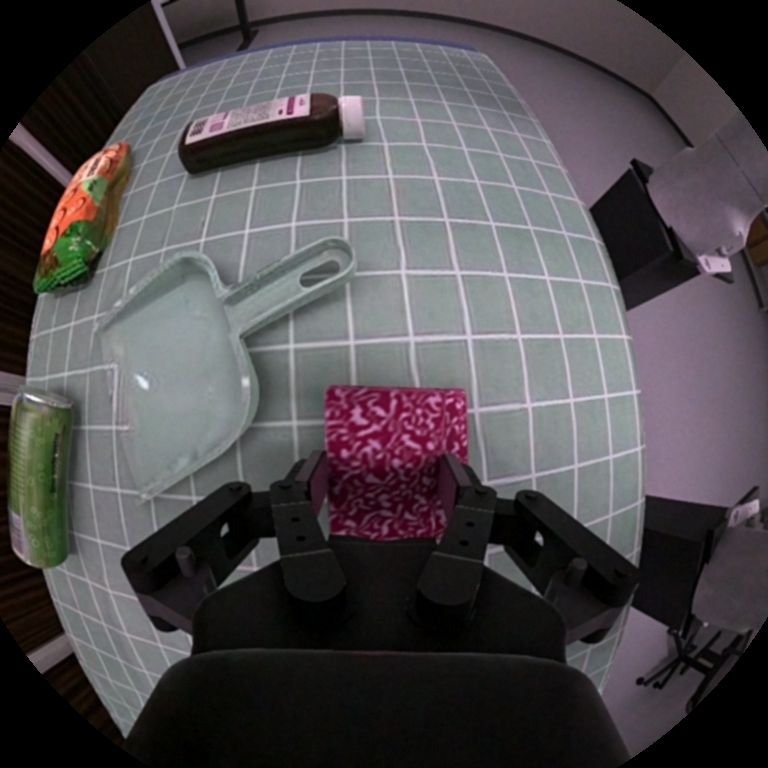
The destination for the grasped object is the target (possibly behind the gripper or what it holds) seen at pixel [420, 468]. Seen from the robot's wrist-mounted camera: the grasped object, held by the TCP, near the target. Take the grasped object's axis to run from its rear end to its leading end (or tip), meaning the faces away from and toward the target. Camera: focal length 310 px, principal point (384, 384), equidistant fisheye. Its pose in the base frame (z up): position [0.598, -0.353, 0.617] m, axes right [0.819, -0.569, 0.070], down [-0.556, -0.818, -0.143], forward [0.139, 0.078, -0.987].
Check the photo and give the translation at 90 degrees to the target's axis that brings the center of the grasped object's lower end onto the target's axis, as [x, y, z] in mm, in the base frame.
[18.1, -13.0, 0.0]

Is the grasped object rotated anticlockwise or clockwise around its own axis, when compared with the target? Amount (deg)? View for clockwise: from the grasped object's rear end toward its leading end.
1 degree clockwise

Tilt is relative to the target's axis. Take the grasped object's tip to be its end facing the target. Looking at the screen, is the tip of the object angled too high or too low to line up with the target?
Too high

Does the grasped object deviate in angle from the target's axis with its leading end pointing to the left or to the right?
right

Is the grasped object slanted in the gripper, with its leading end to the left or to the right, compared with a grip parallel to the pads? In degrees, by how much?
Hard to tell from this view: somewhere between 34 degrees left and 18 degrees right. A closer look or another angle would help.

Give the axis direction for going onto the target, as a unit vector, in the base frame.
[0.00, 0.00, -1.00]

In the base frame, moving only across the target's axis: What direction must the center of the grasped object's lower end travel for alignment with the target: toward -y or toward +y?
-y

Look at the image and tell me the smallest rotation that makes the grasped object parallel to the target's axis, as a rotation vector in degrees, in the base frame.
[-11, 13, 0]

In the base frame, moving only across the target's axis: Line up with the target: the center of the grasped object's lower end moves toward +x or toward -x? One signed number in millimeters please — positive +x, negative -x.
18.1
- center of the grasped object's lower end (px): (383, 473)
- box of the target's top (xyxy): [370, 390, 467, 544]
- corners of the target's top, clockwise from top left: (370, 390), (467, 391), (466, 537), (370, 544)
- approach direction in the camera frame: [-0.07, 0.14, 0.99]
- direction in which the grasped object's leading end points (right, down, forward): [0.01, -0.14, 0.99]
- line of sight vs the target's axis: 13 degrees

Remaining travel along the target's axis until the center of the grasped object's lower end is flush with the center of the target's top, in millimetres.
Unclear when looking along the axis: probably 2 to 21 mm. A side view would settle it.
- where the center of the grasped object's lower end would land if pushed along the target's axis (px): (381, 469)
